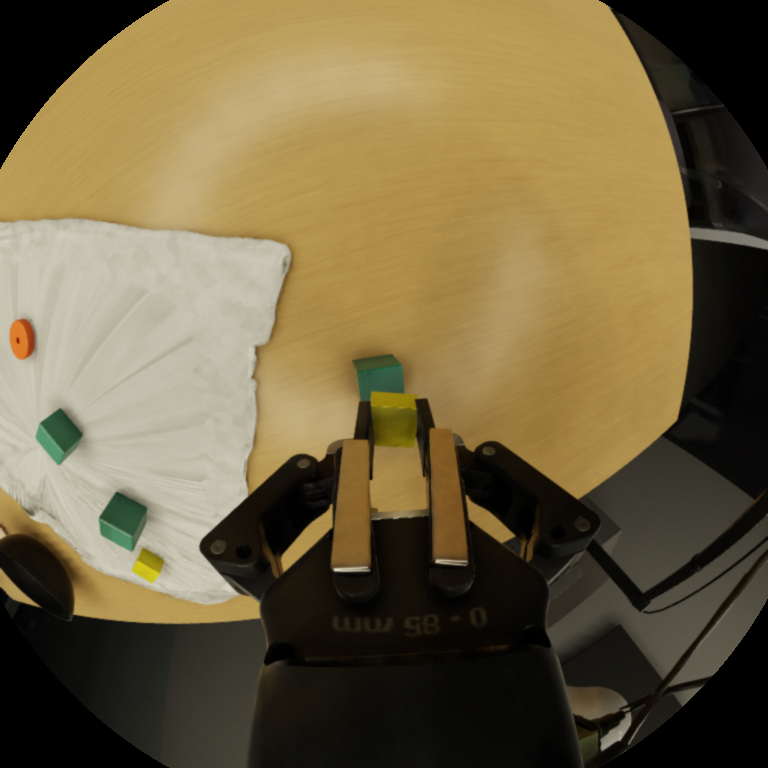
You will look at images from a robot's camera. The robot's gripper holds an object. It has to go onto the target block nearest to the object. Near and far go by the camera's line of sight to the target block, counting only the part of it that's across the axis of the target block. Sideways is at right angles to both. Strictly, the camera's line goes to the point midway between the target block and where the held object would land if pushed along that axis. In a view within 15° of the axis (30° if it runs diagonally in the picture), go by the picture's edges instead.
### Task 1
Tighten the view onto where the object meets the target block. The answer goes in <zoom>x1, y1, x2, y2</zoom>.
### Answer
<zoom>340, 350, 450, 460</zoom>
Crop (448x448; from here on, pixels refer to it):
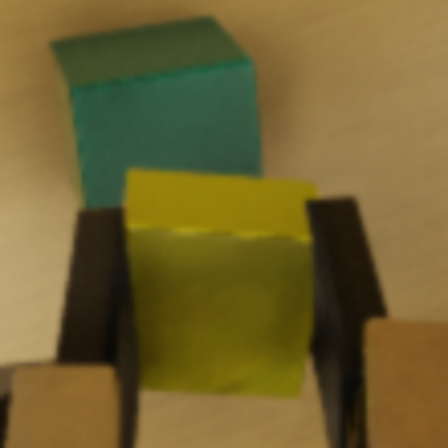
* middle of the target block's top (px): [172, 155]
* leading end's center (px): [212, 254]
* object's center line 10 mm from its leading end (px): [215, 296]
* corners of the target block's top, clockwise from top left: [68, 87], [255, 57], [267, 218], [91, 250]
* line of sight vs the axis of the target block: 24.4°
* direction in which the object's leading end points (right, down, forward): [-0.03, -0.47, 0.88]
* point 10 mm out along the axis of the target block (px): [185, 179]
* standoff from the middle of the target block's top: 26.8 mm
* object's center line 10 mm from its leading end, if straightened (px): [230, 287]
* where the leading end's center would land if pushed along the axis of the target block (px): [172, 181]
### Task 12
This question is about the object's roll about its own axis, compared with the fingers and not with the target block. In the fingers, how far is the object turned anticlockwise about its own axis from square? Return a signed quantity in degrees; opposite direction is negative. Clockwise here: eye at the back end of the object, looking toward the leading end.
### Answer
-9.6
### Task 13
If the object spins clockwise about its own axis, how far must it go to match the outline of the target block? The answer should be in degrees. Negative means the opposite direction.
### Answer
-10.5
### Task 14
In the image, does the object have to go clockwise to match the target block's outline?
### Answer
No.
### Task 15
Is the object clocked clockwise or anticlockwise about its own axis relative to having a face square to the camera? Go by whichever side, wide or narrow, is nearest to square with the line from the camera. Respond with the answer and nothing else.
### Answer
clockwise
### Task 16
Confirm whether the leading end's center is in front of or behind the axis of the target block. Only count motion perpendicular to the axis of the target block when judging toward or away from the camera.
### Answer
behind
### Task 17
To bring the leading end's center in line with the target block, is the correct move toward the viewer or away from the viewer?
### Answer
toward
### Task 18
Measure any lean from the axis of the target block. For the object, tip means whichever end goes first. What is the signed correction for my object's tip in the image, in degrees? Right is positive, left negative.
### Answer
-12.7°
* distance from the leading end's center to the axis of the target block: 4.4 mm
